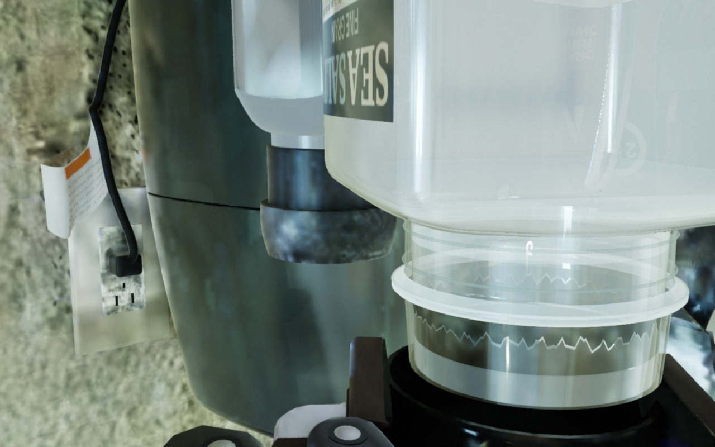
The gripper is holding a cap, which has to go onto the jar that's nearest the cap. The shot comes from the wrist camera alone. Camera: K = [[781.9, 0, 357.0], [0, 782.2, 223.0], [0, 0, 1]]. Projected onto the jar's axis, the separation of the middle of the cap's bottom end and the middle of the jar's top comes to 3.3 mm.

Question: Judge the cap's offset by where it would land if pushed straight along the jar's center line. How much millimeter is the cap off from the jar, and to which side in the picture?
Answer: 2.4 mm to the left

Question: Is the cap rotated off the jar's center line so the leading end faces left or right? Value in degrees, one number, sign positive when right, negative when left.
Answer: 4
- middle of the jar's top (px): (531, 361)
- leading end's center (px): (518, 378)
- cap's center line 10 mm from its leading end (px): (514, 425)
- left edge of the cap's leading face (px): (383, 360)
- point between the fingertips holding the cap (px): (506, 380)
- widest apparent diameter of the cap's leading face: 287 px
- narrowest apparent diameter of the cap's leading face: 97 px
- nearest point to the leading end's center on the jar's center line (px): (531, 377)
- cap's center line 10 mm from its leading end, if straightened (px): (517, 426)
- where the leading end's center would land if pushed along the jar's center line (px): (519, 362)
